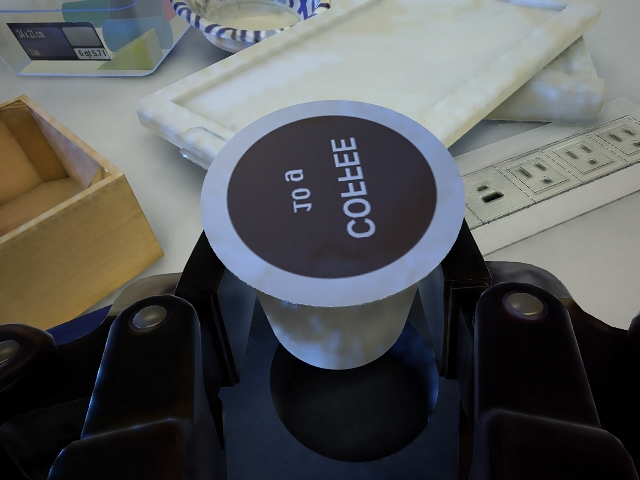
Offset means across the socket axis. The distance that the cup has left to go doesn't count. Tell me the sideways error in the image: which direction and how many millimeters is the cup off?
Left, 2.7 mm
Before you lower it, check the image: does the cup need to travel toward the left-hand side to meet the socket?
No
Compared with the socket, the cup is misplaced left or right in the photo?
Left
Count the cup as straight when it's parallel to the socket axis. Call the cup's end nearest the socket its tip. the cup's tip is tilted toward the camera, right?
no
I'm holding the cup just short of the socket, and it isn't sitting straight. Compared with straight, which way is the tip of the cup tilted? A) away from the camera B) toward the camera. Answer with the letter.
A
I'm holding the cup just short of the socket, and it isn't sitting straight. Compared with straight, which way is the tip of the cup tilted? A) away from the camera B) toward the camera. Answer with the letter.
A
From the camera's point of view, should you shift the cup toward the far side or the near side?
The near side
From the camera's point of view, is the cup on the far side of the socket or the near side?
The far side
